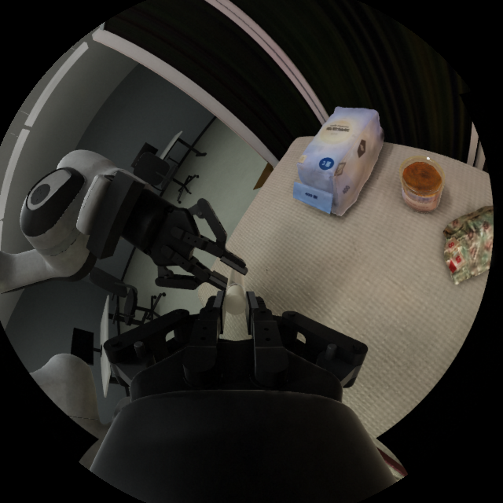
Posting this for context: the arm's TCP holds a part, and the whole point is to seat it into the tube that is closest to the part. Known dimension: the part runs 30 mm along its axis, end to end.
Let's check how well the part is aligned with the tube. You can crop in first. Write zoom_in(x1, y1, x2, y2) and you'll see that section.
zoom_in(190, 240, 290, 340)
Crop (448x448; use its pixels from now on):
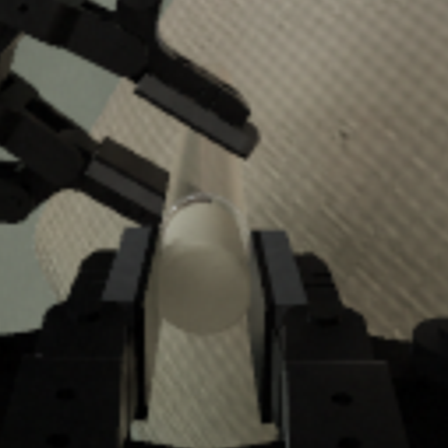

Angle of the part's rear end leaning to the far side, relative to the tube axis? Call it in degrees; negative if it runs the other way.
0

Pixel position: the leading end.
[203, 236]

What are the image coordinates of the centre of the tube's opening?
[204, 234]

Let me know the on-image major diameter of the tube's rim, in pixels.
77

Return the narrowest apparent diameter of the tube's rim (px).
71

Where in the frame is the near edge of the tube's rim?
[205, 198]

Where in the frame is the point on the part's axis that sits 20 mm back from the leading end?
[202, 271]

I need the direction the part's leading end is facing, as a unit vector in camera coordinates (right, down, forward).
[-0.07, -0.15, 0.99]

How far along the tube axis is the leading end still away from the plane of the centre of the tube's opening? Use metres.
0.0062 m

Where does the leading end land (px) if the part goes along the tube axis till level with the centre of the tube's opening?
[203, 226]
